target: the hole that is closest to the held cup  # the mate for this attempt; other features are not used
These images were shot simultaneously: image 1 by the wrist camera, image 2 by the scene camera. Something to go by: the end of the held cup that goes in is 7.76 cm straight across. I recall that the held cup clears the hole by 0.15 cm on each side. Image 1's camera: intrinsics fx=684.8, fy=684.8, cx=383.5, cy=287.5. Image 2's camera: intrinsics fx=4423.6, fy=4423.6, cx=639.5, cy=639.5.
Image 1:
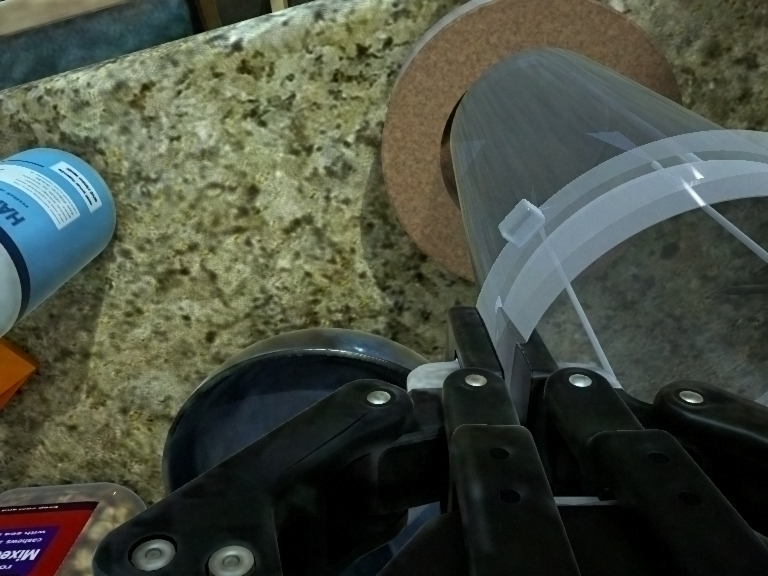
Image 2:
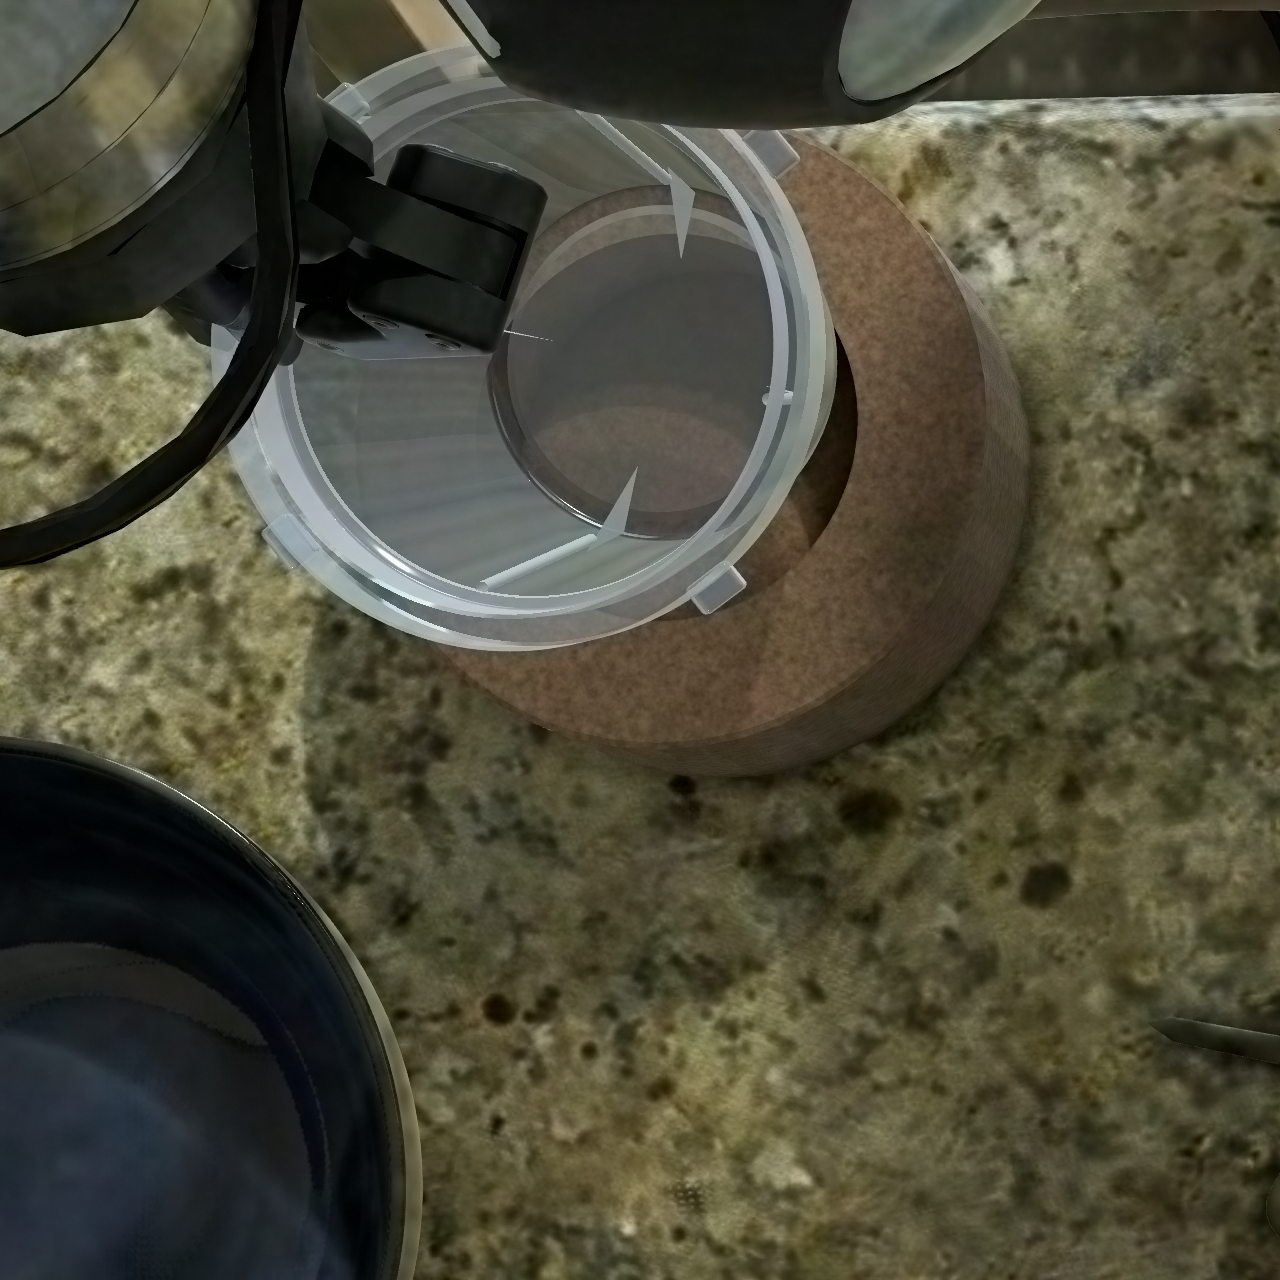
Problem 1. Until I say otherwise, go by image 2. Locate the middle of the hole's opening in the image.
(664,426)

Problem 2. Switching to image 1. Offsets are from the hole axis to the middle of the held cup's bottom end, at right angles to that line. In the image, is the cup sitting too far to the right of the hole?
No

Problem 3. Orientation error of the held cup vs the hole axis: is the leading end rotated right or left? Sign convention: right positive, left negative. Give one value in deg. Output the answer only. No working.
-6

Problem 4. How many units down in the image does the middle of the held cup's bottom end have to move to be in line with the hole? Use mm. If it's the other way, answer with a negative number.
11

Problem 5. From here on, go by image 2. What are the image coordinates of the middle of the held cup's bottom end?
(662,363)

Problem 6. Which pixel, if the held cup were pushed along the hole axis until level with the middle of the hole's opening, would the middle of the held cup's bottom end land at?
(673,373)

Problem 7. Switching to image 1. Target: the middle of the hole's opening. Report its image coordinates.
(530,154)

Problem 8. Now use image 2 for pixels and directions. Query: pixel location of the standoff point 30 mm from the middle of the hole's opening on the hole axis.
(629,400)

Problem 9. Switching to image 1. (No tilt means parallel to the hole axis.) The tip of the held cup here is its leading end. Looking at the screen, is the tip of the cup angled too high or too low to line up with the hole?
Too high

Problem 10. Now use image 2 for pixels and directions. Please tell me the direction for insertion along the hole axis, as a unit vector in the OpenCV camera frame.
[0.24, 0.13, 0.96]

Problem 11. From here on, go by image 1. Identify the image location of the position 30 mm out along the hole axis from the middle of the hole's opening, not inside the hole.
(541,171)

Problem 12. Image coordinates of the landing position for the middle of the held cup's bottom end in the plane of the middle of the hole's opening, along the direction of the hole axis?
(530,128)

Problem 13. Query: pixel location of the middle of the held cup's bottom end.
(533,133)

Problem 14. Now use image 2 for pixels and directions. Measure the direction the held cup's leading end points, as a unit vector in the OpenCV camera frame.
[0.17, -0.04, 0.98]

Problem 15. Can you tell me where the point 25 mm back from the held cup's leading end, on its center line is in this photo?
(641,361)

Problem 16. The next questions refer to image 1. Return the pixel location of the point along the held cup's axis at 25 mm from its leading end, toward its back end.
(549,155)

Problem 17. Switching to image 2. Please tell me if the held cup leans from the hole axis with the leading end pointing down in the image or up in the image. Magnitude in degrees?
10° up

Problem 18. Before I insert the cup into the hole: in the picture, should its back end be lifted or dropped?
Lifted
